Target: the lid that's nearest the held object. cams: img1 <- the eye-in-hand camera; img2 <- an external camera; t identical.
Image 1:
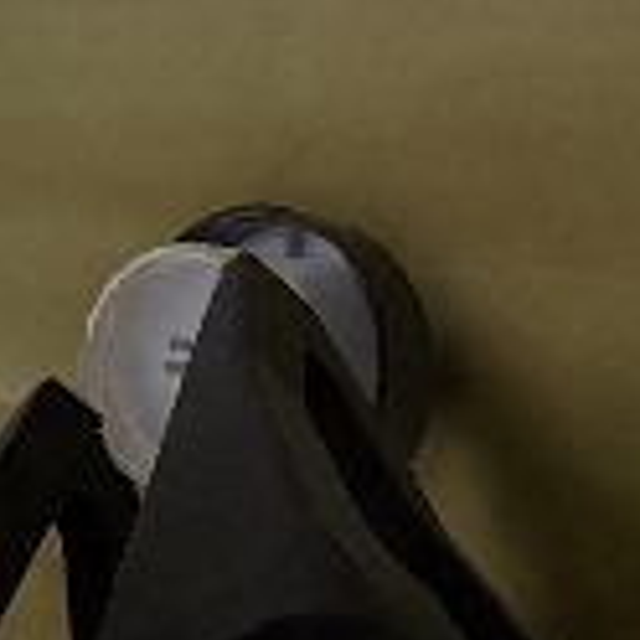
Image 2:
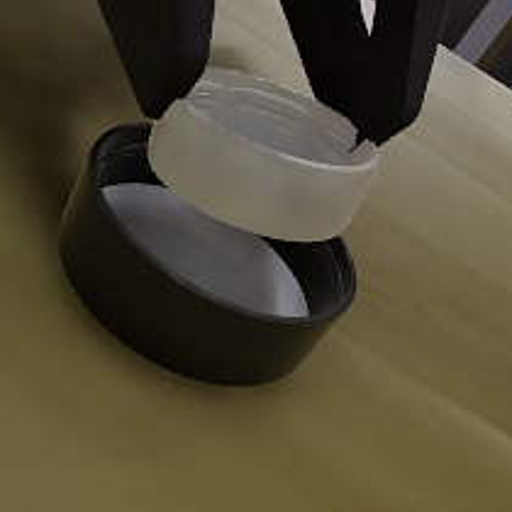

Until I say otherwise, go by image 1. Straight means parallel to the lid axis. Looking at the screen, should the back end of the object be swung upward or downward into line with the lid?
upward

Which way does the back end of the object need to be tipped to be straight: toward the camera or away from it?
The back end needs to be tipped away from the camera.

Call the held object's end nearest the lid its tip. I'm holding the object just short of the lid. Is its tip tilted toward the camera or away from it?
Away from the camera.
